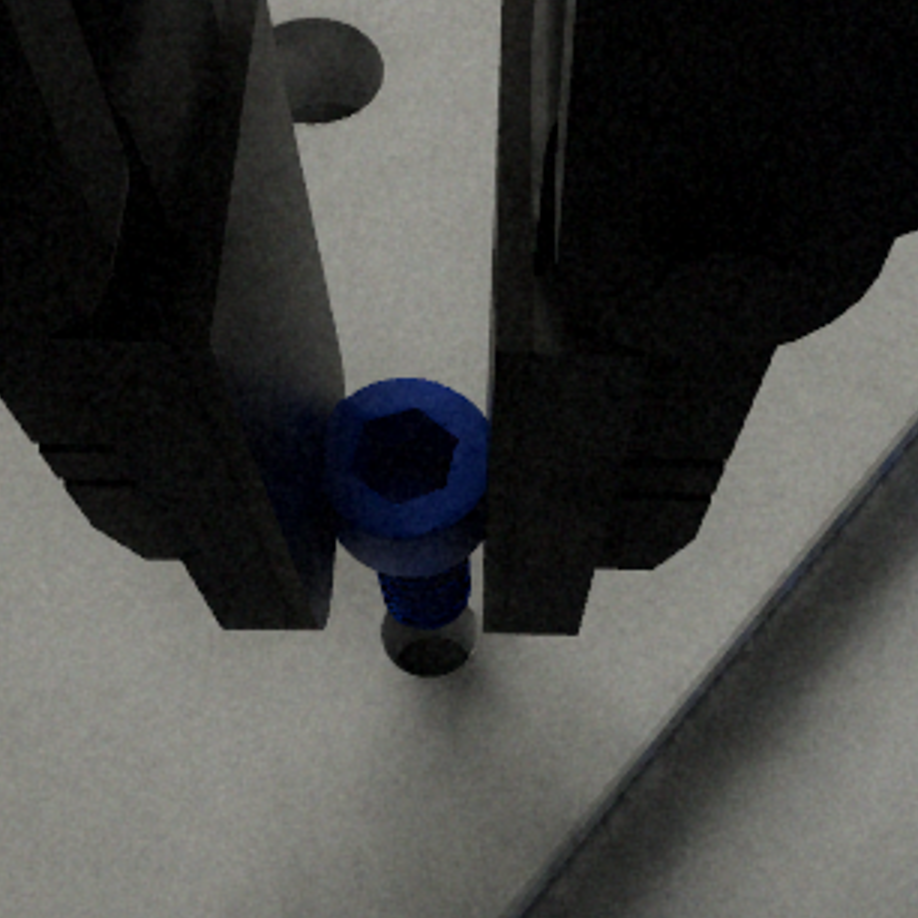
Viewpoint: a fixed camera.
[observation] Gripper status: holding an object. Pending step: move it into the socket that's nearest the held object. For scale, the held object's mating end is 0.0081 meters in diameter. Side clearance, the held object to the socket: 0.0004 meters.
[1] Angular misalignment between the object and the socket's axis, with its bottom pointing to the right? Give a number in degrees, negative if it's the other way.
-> 2
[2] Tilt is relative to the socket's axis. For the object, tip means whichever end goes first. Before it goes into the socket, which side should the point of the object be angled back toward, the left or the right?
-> It should be angled back toward the left.
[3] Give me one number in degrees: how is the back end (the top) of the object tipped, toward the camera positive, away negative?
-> +3°
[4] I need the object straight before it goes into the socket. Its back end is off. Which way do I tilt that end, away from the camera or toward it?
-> Away from the camera.
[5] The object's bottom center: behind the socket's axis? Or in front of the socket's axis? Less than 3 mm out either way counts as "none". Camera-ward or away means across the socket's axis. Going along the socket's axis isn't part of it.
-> none
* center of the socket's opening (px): [429, 631]
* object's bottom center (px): [427, 589]
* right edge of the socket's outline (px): [477, 627]
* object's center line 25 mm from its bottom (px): [407, 473]
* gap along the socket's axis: 6 mm
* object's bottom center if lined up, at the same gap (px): [428, 609]
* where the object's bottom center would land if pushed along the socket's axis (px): [428, 612]
